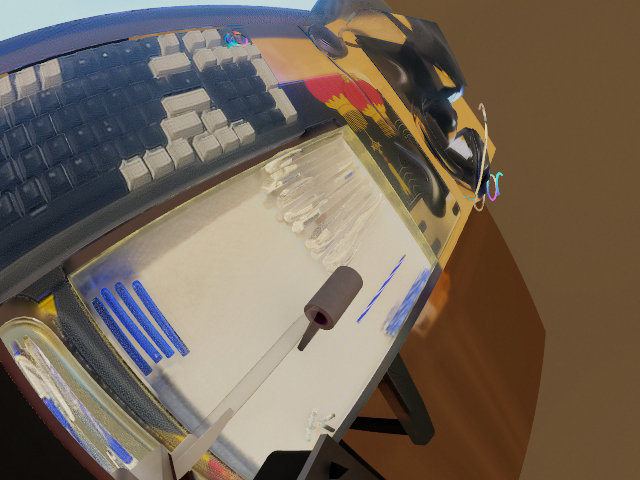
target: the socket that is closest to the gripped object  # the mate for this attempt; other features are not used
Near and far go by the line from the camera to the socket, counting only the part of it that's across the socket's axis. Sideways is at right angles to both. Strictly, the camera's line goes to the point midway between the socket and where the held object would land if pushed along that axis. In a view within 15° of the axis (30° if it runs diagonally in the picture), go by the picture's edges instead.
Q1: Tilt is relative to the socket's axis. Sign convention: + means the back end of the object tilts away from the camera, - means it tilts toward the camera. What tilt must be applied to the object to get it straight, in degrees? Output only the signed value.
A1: +4
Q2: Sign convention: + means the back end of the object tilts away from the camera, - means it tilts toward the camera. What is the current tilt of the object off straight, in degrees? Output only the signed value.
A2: -4
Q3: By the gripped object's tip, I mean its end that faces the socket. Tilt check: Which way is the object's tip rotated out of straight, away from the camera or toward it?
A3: The tip is rotated 4° away from the camera.
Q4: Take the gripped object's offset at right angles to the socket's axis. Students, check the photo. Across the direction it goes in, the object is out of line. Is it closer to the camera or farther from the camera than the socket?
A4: Closer
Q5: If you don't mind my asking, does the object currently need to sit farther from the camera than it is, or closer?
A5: farther
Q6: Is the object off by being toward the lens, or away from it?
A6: Toward the lens, 9.8 mm.
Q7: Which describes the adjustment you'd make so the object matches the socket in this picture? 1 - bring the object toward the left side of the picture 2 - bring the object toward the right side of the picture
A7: 2
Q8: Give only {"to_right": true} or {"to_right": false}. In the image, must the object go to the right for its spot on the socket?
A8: {"to_right": true}
